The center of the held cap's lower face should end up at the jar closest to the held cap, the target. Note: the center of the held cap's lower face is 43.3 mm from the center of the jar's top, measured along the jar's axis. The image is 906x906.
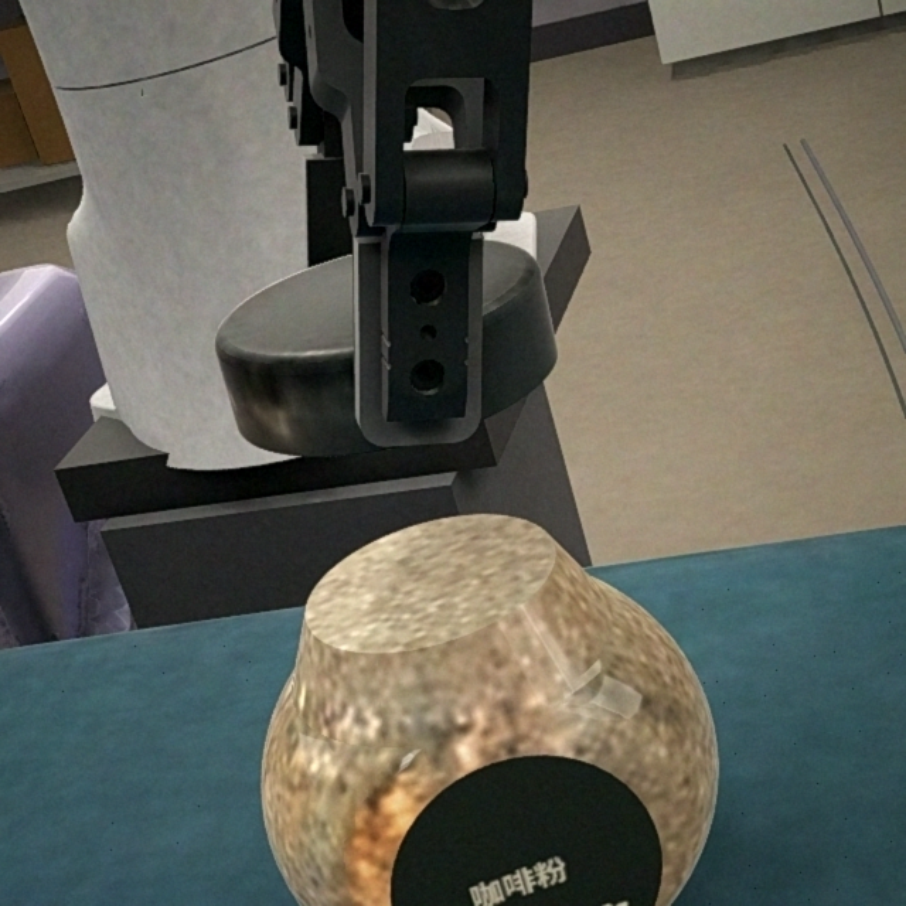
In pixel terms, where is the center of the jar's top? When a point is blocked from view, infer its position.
[429, 579]
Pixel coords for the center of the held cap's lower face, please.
[396, 384]
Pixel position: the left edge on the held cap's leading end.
[237, 425]
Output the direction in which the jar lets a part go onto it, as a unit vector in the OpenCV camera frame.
[0.26, 0.88, 0.41]
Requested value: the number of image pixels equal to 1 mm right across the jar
4.8
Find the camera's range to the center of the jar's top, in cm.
38.5 cm
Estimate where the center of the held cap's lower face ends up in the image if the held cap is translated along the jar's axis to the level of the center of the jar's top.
[453, 569]
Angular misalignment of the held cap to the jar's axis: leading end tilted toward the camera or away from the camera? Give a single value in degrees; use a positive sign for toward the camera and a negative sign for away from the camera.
1
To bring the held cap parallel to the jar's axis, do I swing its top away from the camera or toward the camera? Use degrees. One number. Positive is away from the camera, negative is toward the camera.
-1
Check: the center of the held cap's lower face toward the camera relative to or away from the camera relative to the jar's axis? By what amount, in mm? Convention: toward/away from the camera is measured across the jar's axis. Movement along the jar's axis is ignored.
away, 1.4 mm
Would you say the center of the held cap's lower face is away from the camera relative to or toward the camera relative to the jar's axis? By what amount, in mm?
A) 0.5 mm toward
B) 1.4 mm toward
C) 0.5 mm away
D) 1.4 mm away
D
